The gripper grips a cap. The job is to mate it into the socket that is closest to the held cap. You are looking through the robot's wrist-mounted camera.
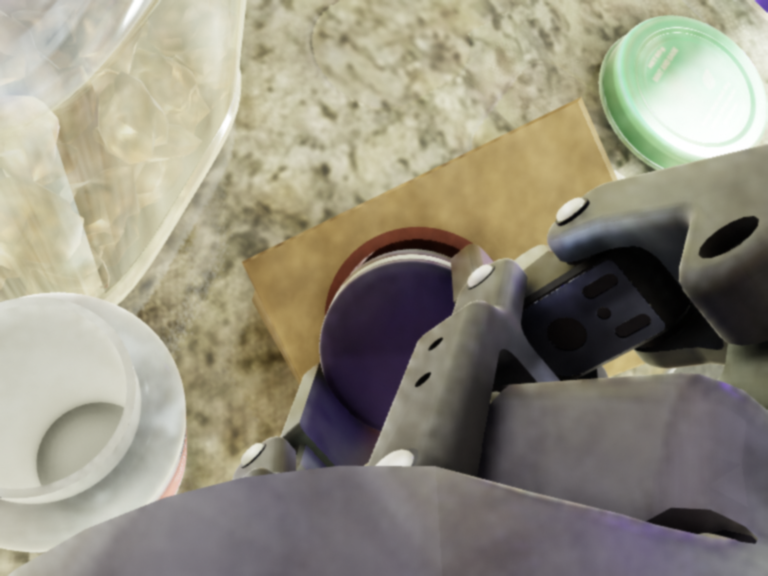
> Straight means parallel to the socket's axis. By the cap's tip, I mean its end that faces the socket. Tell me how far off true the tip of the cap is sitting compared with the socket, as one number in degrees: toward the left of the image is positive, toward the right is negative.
8°

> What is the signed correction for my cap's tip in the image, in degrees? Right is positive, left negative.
8°

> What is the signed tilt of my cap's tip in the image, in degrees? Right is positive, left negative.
-8°

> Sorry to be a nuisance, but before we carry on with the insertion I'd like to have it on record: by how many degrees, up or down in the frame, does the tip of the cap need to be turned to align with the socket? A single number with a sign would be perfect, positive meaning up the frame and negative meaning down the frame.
-4°
